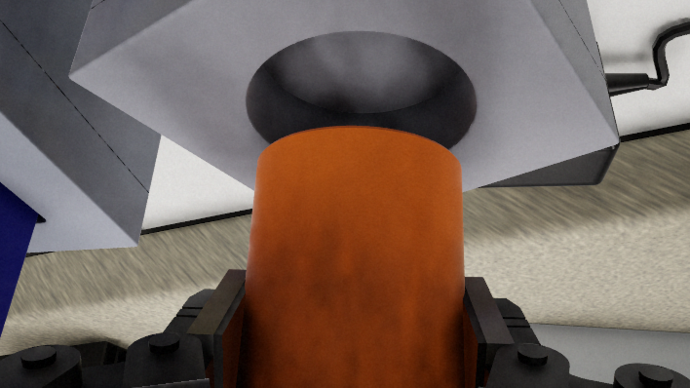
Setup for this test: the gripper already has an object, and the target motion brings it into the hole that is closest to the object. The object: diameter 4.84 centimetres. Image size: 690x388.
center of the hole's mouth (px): (361, 113)
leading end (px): (359, 170)
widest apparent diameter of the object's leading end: 204 px
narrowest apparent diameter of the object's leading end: 80 px
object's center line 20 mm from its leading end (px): (356, 251)
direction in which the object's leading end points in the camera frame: [0.03, -0.93, 0.38]
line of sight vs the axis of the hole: 53°
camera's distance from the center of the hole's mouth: 15.1 cm
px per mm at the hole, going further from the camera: 2.6

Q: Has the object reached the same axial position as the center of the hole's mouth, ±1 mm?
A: no
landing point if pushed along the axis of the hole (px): (360, 141)

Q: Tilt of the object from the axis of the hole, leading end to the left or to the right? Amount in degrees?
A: 1° right

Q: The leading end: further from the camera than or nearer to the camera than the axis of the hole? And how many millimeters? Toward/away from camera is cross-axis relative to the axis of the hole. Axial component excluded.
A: 11.7 mm further

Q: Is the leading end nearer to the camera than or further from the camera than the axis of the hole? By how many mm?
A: 11.7 mm further

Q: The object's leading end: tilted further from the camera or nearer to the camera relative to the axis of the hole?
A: nearer
